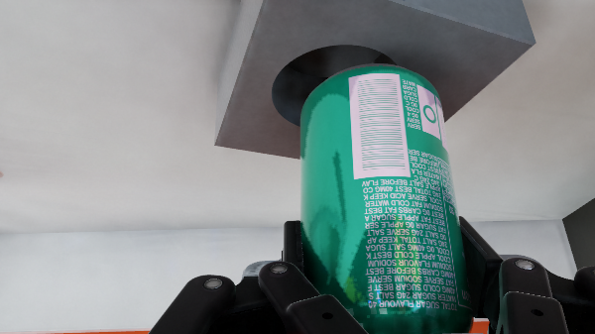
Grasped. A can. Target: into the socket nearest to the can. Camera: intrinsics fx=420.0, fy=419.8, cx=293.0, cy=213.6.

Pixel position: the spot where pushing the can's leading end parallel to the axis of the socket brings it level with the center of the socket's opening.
x=365, y=84
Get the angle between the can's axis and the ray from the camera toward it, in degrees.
53°
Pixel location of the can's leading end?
x=367, y=102
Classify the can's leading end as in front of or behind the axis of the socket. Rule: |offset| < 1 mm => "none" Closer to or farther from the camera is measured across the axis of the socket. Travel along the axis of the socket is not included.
in front
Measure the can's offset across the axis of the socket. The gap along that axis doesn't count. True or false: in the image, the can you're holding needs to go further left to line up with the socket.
True
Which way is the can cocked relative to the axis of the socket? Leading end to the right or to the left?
right
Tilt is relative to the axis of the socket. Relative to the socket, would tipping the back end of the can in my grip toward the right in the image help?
Yes
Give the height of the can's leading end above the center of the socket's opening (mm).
9.4 mm
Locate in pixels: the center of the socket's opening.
x=336, y=94
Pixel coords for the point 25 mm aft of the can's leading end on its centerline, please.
x=371, y=153
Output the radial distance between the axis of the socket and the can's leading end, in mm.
13.6 mm
